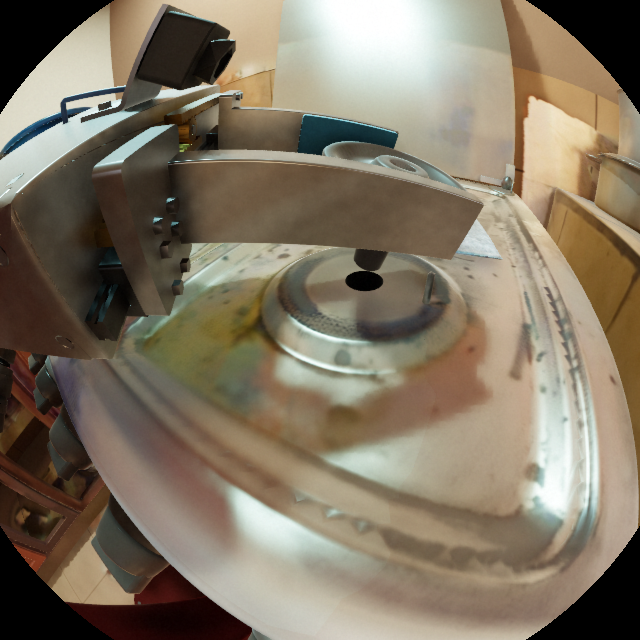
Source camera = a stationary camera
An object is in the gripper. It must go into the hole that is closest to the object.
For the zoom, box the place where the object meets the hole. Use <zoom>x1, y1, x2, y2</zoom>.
<zoom>310, 210, 410, 310</zoom>
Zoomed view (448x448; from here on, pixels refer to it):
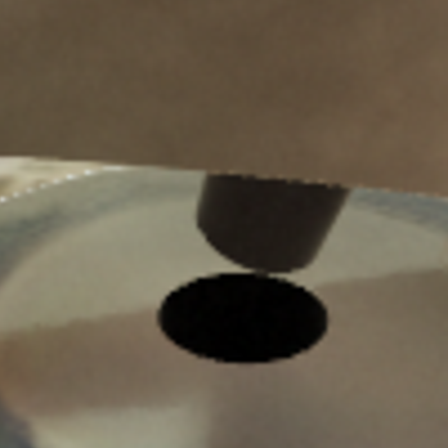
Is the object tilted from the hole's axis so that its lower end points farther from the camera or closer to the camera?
Farther
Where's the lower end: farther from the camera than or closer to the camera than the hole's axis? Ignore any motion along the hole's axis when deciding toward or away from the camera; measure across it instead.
Closer
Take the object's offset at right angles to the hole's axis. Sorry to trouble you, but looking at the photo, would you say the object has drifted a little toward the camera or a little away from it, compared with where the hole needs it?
toward
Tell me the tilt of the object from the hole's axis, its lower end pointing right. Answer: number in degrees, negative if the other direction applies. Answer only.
-16
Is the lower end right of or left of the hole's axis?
Right
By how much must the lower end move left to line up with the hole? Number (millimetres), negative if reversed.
1.3
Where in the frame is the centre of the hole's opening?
[243, 315]
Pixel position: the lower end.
[255, 234]
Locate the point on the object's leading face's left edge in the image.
[192, 219]
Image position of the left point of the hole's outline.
[157, 313]
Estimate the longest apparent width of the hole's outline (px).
171 px
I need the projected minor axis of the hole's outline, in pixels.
90 px
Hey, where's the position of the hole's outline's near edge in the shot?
[241, 364]
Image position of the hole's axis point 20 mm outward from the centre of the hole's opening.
[244, 169]
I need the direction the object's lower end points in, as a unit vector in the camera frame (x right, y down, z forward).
[-0.16, 0.59, 0.79]
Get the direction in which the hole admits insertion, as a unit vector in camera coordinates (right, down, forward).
[0.08, 0.76, 0.65]
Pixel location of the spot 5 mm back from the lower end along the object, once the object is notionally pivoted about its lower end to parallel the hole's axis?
[256, 195]
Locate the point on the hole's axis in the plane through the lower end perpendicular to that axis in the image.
[244, 213]
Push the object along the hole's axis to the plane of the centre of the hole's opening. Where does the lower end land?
[253, 339]
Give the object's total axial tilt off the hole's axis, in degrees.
19°
